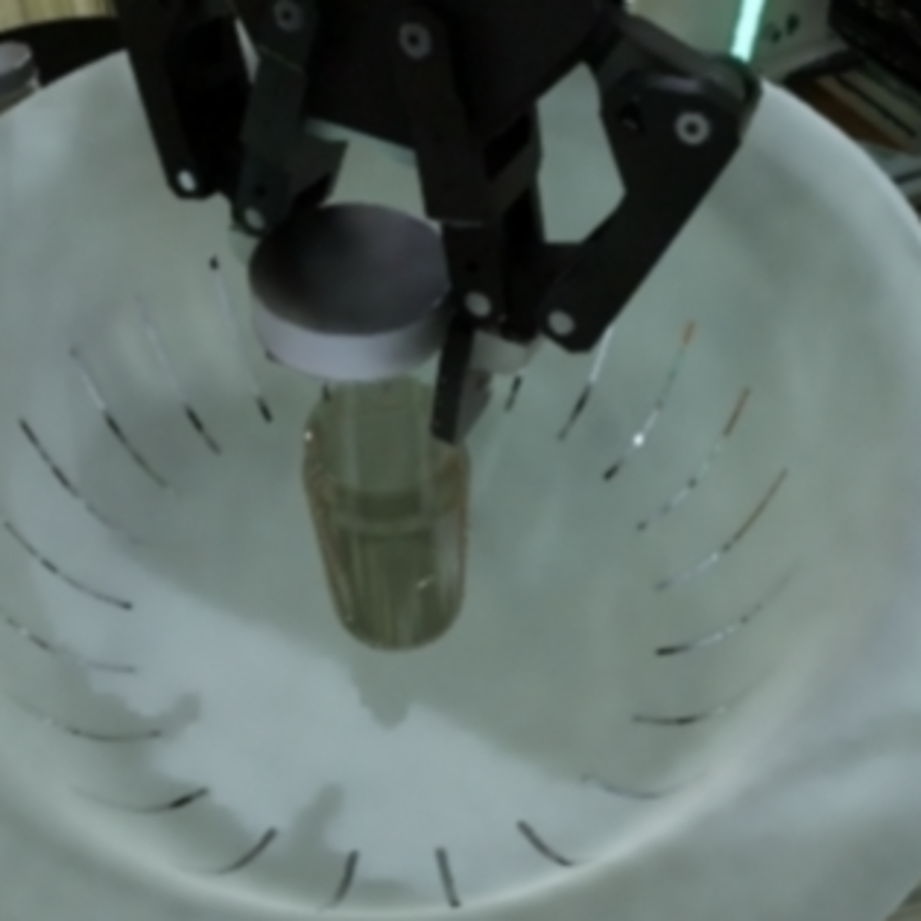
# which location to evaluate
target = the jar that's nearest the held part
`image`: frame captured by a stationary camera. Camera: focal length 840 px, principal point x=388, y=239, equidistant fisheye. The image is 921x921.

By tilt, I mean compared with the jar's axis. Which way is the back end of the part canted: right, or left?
It's canted right.
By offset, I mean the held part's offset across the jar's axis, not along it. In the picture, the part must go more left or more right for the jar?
More right
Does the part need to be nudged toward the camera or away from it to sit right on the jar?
Toward it
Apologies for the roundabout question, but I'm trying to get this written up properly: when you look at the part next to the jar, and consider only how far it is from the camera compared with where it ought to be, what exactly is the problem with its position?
It's too far from the camera
